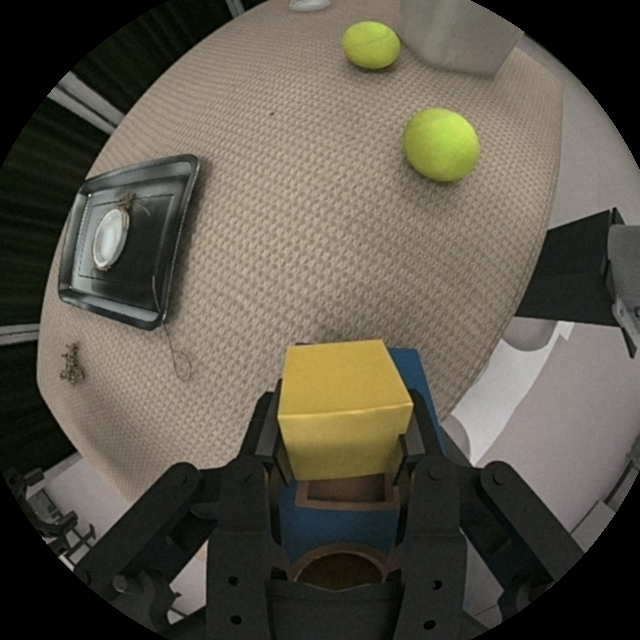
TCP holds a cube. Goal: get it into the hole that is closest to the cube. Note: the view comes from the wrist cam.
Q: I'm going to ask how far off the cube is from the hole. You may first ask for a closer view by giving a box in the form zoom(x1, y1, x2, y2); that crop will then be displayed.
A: zoom(230, 320, 440, 530)
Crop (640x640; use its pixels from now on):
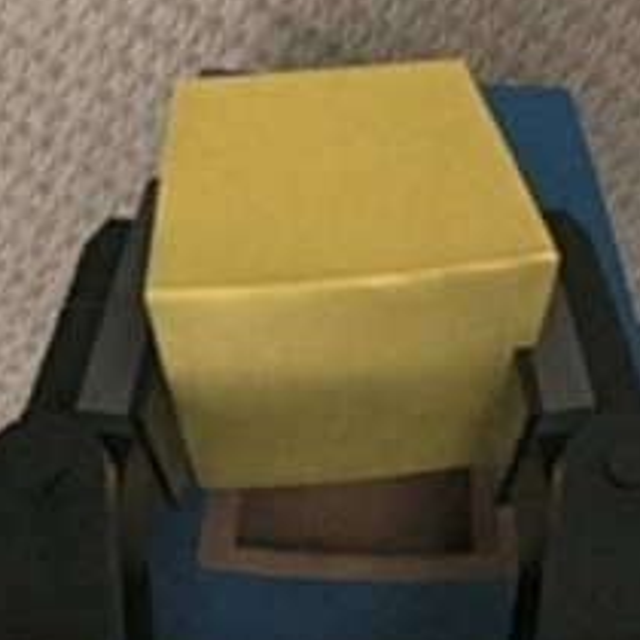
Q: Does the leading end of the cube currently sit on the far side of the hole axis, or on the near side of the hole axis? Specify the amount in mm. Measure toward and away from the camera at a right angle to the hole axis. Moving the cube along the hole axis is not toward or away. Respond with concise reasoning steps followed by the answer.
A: Leading end at (337, 366), hole at (368, 438)
Gap along the axis ≈ 15.0 mm
Pushed straight in, it lands at (330, 412)
Its miss has a component of 19.3 px to the far side
Scale that way ≈ 5.92 px/mm
Offset = 19.3 / 5.92 = 3.3 mm
Answer: far side, 3.3 mm
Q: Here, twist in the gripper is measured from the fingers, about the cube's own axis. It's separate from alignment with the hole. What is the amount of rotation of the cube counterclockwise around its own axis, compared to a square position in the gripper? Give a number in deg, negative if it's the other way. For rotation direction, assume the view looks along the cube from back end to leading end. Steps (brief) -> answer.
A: Across its leading end, its midline runs from (201, 374) to (470, 351)
Square in the fingers, that would run from (203, 363) to (472, 361)
So it's rolled about 6° counterclockwise
Answer: 6
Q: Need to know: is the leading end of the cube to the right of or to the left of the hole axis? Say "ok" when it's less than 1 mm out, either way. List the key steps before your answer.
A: Leading end at (337, 366), hole at (368, 438)
Gap along the axis ≈ 15.0 mm
Pushed straight in, it lands at (330, 412)
Its miss has a component of 42.7 px left
Scale that way ≈ 6.78 px/mm
Offset = 42.7 / 6.78 = 6.3 mm
Answer: left
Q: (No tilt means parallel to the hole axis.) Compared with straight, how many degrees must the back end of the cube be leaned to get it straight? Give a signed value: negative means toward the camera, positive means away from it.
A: -7°
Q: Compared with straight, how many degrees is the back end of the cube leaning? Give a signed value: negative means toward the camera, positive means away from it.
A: +7°
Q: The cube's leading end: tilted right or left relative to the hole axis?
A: right
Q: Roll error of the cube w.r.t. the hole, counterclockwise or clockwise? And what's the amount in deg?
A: counterclockwise, 8 degrees
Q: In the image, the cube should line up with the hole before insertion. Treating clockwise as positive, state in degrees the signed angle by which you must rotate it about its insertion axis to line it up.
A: +8°
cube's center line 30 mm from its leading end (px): (337, 200)
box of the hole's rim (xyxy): [226, 328, 499, 554]
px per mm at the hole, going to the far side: 6.0
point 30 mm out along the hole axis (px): (395, 338)
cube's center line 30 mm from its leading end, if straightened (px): (357, 228)
